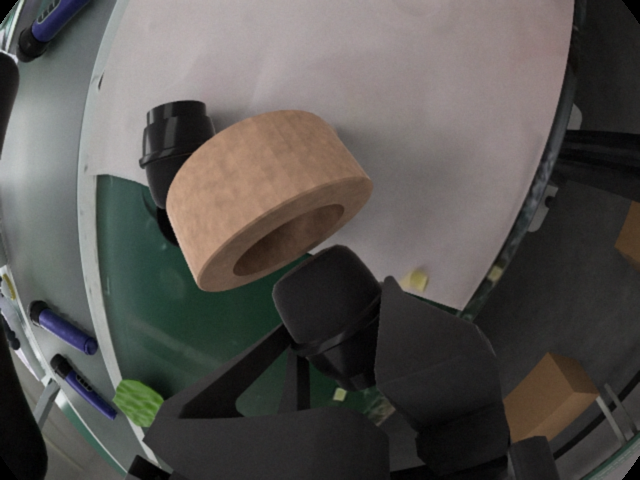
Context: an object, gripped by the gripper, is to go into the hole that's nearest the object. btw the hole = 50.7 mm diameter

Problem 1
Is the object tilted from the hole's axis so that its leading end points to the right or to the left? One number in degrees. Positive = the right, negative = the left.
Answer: -2

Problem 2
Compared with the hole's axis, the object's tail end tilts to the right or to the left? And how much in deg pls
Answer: Right, 2°

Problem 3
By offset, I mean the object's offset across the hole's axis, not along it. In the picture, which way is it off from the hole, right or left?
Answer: right

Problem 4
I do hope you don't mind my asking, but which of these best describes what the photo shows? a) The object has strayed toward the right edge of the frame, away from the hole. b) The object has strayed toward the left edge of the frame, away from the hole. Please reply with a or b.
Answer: a

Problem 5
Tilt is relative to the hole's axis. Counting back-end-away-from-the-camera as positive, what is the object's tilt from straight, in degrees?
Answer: 9 degrees

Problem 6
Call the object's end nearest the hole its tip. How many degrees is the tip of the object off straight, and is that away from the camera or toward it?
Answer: 9°, toward the camera

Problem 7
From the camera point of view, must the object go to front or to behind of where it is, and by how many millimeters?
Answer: To front, 13 mm
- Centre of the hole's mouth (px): (290,242)
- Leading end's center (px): (302,261)
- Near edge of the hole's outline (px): (279,226)
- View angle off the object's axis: 90°
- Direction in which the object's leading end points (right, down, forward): [-0.55, -0.83, 0.04]
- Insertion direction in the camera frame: [-0.52, -0.83, 0.19]
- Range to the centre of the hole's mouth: 10.6 cm
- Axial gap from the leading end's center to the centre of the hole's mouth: 7 mm
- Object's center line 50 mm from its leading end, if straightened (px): (363,356)
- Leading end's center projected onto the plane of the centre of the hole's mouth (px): (295,248)
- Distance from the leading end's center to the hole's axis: 13 mm
